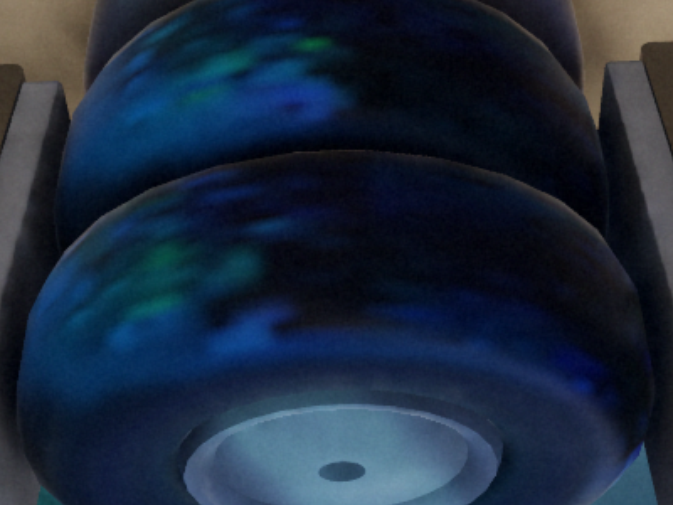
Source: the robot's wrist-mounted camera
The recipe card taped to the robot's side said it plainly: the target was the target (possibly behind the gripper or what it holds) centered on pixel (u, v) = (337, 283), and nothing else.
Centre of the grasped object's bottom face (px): [340, 299]
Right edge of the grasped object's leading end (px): [609, 293]
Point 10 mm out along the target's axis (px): [339, 398]
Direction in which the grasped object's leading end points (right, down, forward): [-0.06, -0.75, 0.66]
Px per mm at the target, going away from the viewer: 7.6
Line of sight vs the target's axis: 55°
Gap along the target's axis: 2.6 mm
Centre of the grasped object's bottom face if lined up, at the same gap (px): [338, 311]
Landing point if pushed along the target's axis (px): [340, 271]

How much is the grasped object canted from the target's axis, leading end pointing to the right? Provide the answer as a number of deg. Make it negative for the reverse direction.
0

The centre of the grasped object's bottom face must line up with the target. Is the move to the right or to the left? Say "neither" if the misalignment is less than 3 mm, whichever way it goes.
neither

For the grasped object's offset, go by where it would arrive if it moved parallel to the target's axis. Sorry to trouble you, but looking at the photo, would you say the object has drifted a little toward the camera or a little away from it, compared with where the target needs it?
toward

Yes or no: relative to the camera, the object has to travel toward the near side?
No

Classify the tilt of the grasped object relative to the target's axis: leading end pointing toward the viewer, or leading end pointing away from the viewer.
Toward

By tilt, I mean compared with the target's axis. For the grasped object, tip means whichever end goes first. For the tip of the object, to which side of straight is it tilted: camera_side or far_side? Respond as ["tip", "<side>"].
["tip", "camera_side"]
